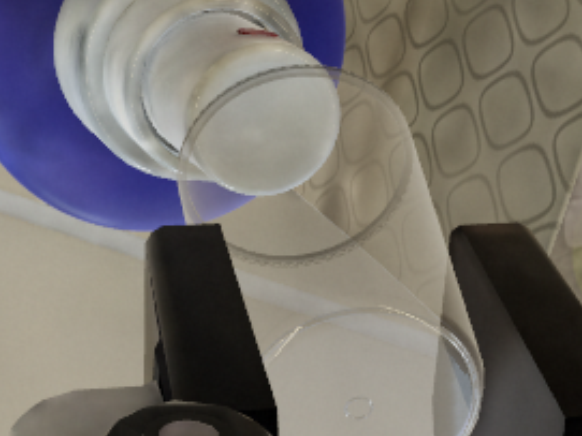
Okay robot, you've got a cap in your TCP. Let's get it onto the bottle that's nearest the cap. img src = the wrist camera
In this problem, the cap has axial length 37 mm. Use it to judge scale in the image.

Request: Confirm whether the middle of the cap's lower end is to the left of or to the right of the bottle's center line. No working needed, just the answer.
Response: right

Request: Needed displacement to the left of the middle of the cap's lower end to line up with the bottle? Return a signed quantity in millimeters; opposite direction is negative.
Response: +1

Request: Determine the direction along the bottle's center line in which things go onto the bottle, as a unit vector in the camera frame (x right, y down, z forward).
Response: [-0.12, -0.25, 0.96]

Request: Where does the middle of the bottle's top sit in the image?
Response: (266, 121)

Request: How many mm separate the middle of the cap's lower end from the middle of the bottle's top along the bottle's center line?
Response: 8 mm

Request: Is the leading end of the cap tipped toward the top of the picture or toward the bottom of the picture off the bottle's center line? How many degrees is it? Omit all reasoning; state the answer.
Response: 20° up

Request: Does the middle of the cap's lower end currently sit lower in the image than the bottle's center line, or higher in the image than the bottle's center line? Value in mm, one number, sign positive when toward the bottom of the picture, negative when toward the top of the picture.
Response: +3

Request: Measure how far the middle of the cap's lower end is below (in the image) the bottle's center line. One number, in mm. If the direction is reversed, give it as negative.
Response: +3

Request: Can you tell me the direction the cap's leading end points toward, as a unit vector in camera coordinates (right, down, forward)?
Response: [-0.01, -0.57, 0.82]

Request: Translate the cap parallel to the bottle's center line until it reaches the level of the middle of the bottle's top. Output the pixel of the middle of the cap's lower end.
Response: (272, 149)

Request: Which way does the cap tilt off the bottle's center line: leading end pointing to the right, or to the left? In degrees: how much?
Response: 6° right

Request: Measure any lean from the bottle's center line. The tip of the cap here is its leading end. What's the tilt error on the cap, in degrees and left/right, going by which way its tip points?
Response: 6° right
